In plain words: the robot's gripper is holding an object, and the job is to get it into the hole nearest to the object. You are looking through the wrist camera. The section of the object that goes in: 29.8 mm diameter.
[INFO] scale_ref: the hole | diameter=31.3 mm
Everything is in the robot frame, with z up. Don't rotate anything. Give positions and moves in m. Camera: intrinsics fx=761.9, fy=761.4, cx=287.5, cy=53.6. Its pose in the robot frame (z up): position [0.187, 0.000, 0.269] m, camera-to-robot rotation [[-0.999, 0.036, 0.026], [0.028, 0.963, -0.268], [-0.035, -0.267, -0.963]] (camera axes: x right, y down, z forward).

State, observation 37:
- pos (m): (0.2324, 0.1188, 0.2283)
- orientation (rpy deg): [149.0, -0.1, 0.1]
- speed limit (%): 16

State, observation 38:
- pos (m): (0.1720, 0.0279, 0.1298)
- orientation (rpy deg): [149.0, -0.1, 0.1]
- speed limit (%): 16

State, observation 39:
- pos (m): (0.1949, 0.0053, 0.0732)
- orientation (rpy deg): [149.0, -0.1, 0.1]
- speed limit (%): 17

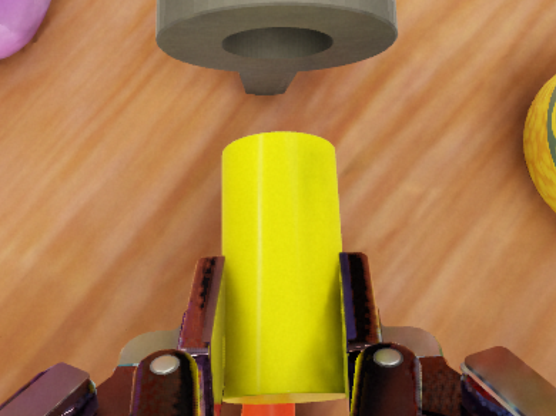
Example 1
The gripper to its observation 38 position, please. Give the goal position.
(0.1720, 0.0279, 0.1298)
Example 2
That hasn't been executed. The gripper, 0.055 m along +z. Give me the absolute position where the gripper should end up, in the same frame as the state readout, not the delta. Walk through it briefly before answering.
Now at (0.1949, 0.0053, 0.0732)
Move by (0.0000, 0.0000, 0.0550)
x: 0.1949 + 0.0000 = 0.1949
y: 0.0053 + 0.0000 = 0.0053
z: 0.0732 + 0.0550 = 0.1282
Answer: (0.1949, 0.0053, 0.1282)
